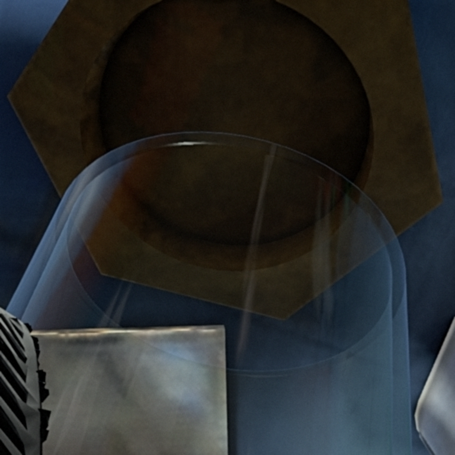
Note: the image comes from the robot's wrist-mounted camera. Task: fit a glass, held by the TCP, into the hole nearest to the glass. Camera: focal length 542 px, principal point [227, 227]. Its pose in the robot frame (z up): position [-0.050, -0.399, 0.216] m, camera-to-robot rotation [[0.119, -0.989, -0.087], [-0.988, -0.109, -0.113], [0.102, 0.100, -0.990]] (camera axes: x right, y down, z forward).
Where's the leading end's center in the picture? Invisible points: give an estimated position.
[223, 278]

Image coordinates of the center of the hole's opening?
[221, 149]

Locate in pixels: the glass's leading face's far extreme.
[188, 364]

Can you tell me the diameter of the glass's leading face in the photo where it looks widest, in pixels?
354 px

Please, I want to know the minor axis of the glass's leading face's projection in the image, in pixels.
237 px

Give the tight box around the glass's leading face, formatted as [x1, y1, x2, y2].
[56, 130, 404, 374]

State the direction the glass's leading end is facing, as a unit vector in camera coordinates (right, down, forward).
[0.17, -0.68, 0.72]

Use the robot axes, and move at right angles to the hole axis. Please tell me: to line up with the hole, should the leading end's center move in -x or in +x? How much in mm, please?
+x, 11.4 mm

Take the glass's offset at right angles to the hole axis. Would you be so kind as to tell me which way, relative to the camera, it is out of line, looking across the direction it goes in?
Away from the camera

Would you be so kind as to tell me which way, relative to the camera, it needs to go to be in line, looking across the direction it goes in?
Toward the camera

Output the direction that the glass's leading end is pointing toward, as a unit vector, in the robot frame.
[0.63, -0.17, -0.76]

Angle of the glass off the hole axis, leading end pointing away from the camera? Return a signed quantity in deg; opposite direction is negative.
-12

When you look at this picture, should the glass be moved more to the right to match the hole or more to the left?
left

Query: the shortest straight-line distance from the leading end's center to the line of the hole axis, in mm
14.8 mm
